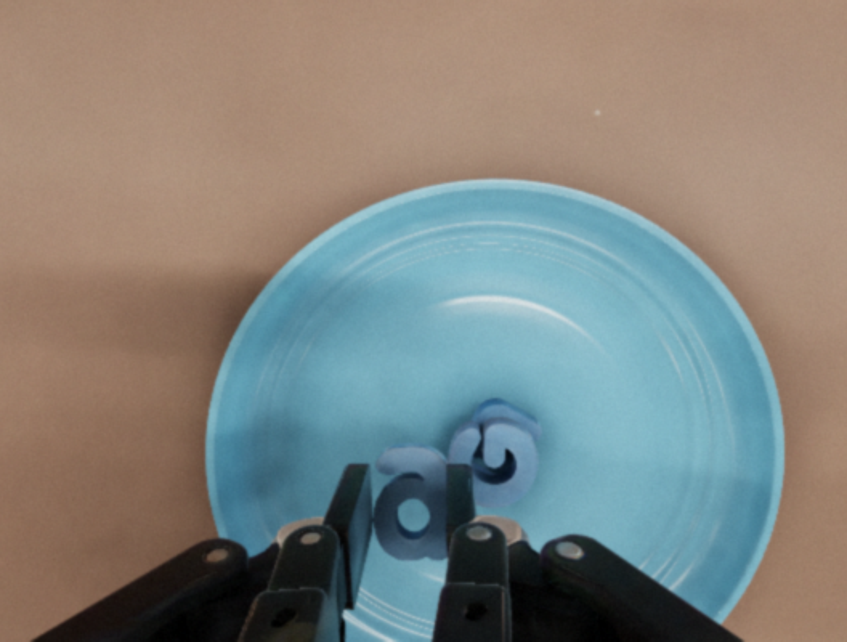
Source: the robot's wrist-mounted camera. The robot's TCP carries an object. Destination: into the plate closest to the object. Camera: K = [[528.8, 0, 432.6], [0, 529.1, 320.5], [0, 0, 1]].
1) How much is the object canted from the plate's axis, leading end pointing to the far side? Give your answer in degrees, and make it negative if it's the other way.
14
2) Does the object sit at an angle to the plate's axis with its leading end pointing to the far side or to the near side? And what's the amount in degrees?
14° to the far side
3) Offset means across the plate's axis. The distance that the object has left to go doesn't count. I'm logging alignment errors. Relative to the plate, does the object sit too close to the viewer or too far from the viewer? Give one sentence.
It sits too close to the viewer.
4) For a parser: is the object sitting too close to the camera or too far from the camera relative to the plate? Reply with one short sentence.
It is too close to the camera.
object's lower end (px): (414, 497)
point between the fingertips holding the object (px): (413, 499)
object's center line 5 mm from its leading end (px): (413, 500)
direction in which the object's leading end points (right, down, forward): [0.03, 0.10, 0.99]
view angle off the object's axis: 13°
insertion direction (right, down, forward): [0.02, -0.15, 0.99]
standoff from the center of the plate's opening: 19 mm
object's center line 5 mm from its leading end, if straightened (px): (413, 504)
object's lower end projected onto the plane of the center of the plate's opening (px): (417, 471)
